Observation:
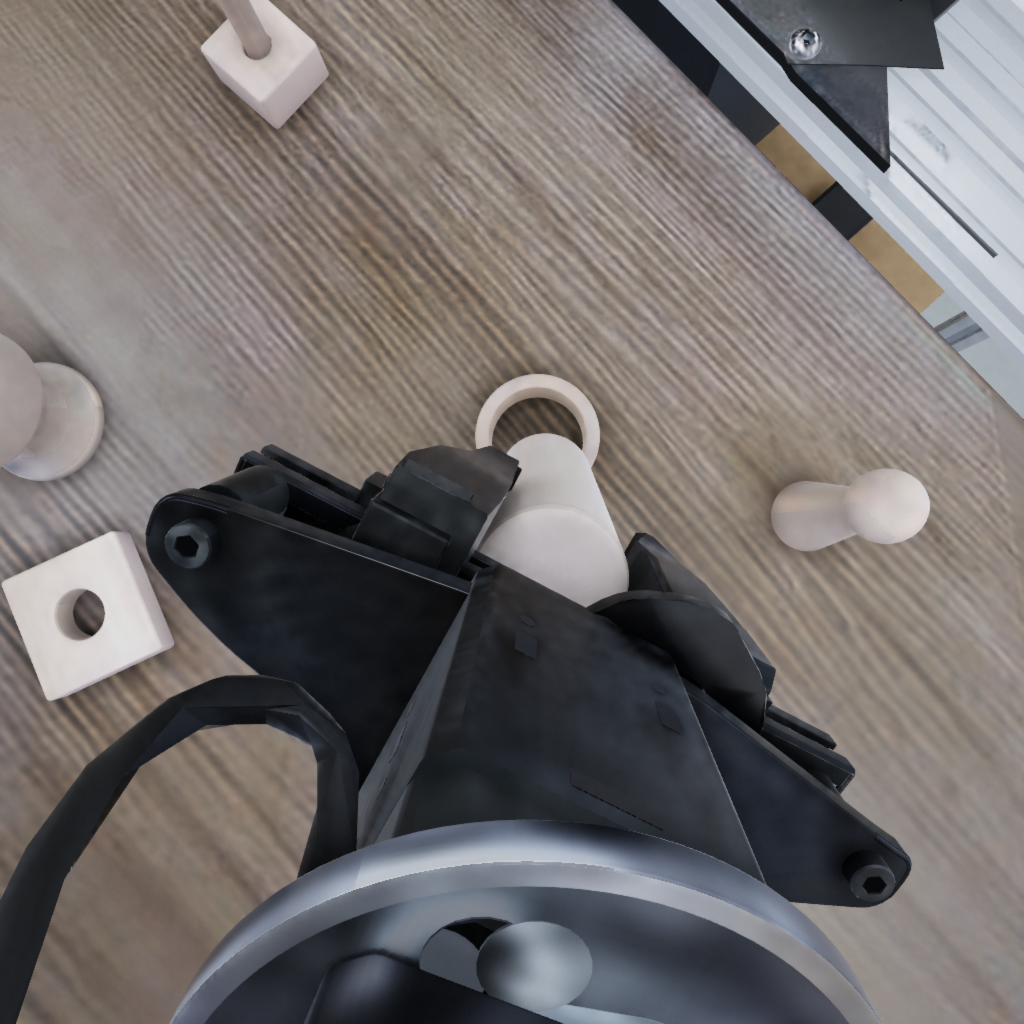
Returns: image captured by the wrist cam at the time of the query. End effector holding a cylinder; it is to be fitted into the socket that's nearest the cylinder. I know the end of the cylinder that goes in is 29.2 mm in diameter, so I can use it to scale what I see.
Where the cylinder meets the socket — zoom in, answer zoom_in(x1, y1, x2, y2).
zoom_in(260, 210, 700, 650)
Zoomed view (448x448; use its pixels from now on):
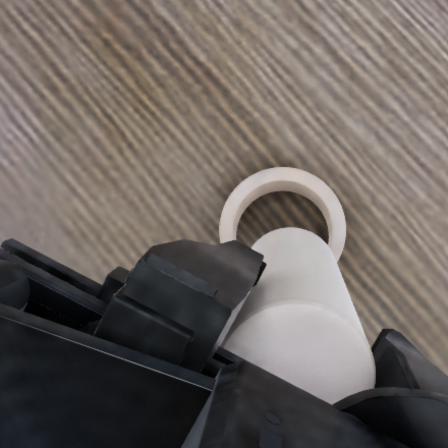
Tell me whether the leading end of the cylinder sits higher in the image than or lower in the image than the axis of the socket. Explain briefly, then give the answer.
Bottom at (290,274), socket at (282,229)
Gap along the axis ≈ 5.8 mm
Pushed straight in, it lands at (289,276)
Its miss has a component of 47.1 px toward the bottom of the picture
Scale that way ≈ 3.12 px/mm
Offset = 47.1 / 3.12 = 15.1 mm
=> Lower
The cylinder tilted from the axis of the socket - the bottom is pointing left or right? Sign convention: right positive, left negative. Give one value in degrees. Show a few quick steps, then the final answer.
Bottom at (290,274)
50 mm back along its center line: (292,318)
If it were straight, that would be at (292,251)
The difference has a component of 0.3 px left
At about 4.25 px/mm, that's 0.3 / 4.25 = 0.1 mm
Its upper end leans asin(0.1 / 50) = 0° that way
=> 0
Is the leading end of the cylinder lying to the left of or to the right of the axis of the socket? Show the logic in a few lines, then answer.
Bottom at (290,274), socket at (282,229)
Gap along the axis ≈ 5.8 mm
Pushed straight in, it lands at (289,276)
Its miss has a component of 7.4 px right
Scale that way ≈ 3.14 px/mm
Offset = 7.4 / 3.14 = 2.4 mm
=> Right
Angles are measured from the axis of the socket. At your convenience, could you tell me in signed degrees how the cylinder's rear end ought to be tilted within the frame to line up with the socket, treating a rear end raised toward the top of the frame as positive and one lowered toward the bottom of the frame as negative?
+18°
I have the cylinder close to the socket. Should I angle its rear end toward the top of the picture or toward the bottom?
Top
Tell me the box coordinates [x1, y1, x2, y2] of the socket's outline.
[233, 180, 332, 278]
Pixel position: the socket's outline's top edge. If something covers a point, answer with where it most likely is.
(282,179)
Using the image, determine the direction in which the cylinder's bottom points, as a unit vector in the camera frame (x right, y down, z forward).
[0.04, -0.26, 0.97]
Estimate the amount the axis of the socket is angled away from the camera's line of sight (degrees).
10°
